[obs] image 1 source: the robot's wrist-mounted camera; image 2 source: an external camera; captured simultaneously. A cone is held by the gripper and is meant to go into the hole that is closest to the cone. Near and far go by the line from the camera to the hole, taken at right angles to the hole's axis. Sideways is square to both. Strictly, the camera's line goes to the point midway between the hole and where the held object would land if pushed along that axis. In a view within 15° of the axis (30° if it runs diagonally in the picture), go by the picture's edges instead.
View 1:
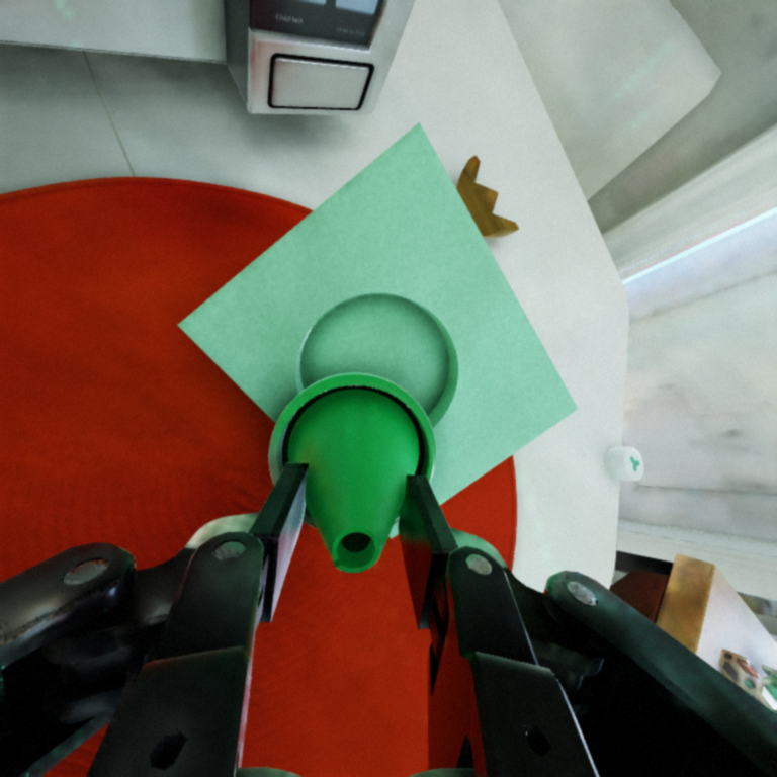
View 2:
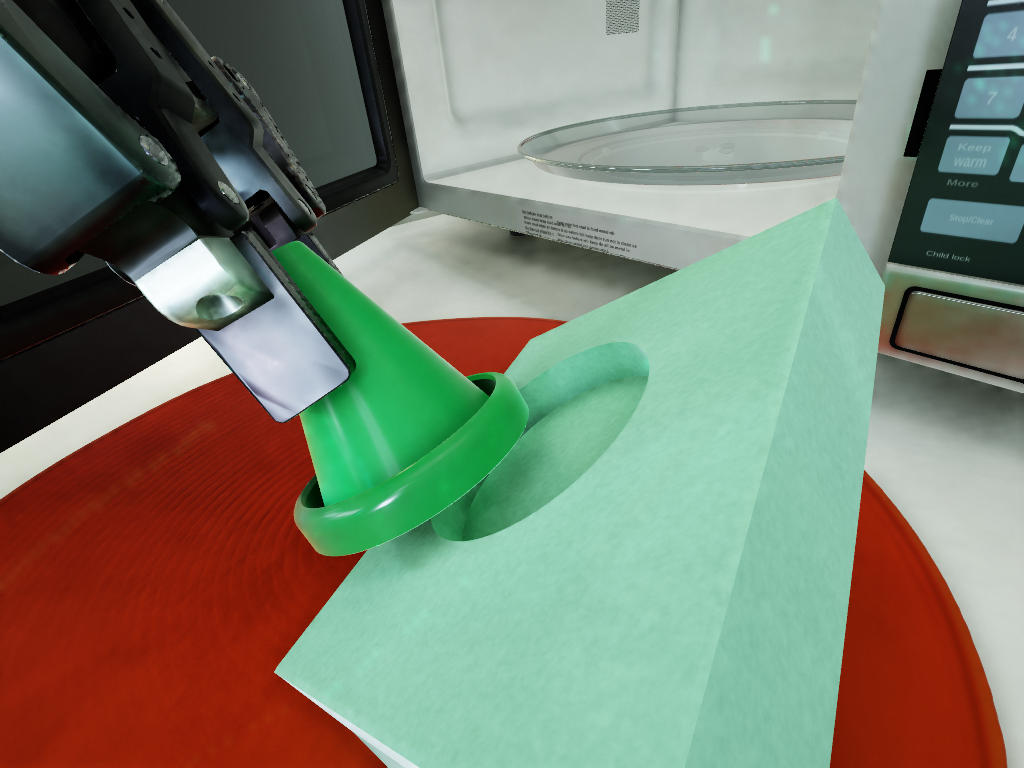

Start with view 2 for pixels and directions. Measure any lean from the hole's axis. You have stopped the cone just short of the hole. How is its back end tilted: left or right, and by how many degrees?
Right, 10°

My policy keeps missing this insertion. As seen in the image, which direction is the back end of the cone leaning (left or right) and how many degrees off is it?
Right, 10 degrees

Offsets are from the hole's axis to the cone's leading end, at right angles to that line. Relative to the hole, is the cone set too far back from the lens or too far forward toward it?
Too far back from the lens, 16 mm.

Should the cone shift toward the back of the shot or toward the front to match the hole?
Toward the front

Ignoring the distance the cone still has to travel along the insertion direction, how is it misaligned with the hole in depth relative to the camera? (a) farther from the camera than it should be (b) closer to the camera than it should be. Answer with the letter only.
a

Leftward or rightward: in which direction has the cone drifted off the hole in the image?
Leftward

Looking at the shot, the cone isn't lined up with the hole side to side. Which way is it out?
Left
